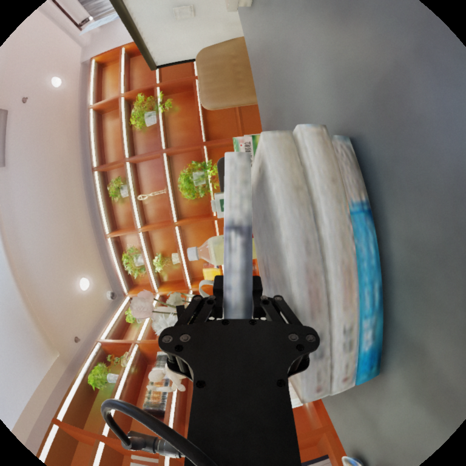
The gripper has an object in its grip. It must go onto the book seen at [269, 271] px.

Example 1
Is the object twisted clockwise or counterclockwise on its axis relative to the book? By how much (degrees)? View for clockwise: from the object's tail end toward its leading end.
Counterclockwise, 1 degree
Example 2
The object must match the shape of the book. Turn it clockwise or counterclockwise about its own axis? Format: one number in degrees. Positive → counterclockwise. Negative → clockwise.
-1
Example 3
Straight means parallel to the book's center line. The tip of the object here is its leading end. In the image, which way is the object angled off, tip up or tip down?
Tip down
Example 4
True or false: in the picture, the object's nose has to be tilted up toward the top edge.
True
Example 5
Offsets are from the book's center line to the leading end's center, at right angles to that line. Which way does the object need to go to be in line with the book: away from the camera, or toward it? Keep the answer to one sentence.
It needs to go toward the camera.
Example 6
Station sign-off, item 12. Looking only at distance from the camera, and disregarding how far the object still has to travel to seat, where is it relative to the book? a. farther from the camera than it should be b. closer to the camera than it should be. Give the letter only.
a
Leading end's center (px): (245, 283)
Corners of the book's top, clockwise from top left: (261, 131), (302, 404), (269, 340), (245, 190)
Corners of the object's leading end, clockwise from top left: (250, 152), (249, 413), (241, 344), (241, 205)
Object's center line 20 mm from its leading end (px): (227, 283)
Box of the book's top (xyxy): [245, 131, 302, 404]
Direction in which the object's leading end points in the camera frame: [1.00, 0.00, 0.00]
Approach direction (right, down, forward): [0.99, -0.15, 0.04]
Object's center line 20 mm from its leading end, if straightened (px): (228, 285)
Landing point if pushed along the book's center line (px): (267, 279)
